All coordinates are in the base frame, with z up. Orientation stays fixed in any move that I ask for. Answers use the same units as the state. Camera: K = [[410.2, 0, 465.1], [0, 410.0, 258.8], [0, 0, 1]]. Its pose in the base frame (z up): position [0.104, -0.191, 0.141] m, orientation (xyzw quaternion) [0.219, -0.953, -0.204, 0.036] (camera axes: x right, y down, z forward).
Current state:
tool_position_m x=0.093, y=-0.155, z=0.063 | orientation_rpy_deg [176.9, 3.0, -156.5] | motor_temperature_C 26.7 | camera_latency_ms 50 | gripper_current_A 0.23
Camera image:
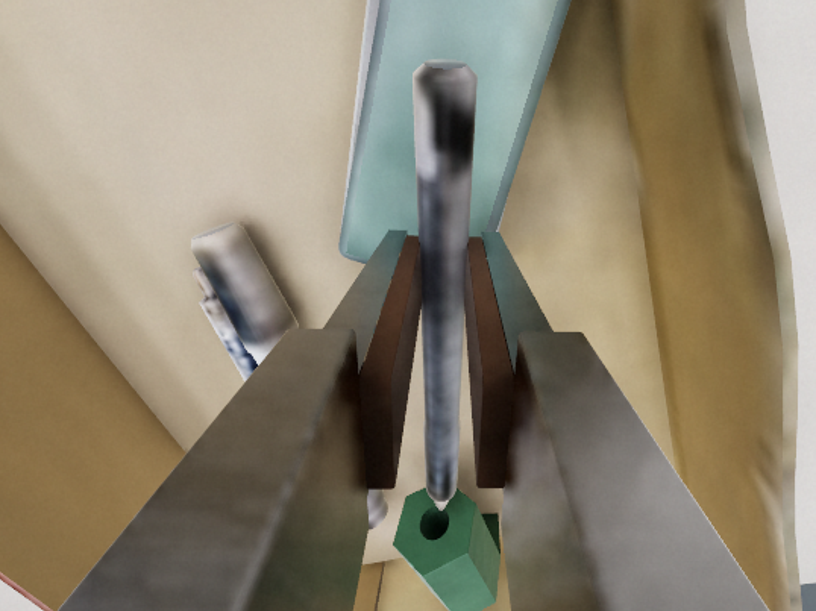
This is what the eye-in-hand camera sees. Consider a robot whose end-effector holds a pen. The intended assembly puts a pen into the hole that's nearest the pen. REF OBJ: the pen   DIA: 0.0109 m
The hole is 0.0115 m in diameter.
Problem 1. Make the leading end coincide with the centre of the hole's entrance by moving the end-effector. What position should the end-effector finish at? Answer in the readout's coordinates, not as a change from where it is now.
x=0.094, y=-0.152, z=0.067
